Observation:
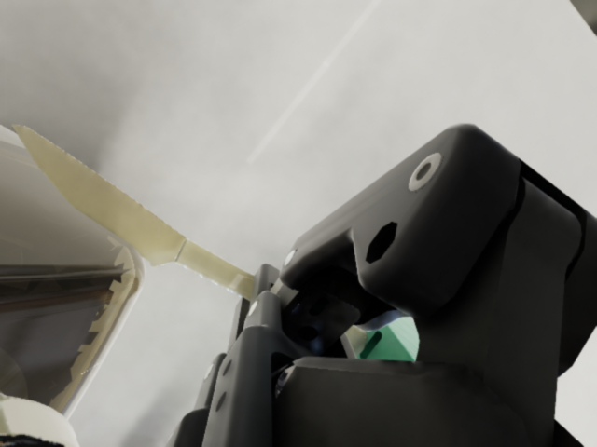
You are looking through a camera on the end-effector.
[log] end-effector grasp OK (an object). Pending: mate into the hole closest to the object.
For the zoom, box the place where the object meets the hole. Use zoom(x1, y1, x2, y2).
zoom(310, 310, 410, 410)
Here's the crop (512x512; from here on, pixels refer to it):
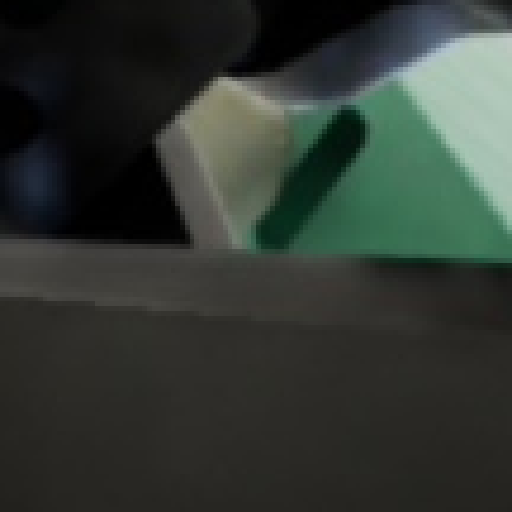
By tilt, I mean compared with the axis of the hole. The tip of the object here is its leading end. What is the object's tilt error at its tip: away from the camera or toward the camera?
The tip is off by 4.1° toward the camera.
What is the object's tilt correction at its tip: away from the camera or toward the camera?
The tip needs 4.1° away from the camera.
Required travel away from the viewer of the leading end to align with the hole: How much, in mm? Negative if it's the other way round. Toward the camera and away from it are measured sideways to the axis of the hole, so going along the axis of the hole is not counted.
-1.9
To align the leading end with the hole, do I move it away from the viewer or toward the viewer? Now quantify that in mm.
1.9 mm toward
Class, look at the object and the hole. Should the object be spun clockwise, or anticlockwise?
clockwise
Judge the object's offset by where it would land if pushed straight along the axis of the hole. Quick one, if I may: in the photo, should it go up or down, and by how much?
Up, 2.0 mm
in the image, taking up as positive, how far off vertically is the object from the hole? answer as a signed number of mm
-2.0 mm
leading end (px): x=275, y=190
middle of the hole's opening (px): x=310, y=182
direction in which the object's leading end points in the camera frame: [0.83, 0.52, 0.20]
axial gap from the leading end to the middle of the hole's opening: 1.3 mm
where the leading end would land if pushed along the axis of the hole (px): x=287, y=197
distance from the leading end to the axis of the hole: 2.7 mm
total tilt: 4.1°
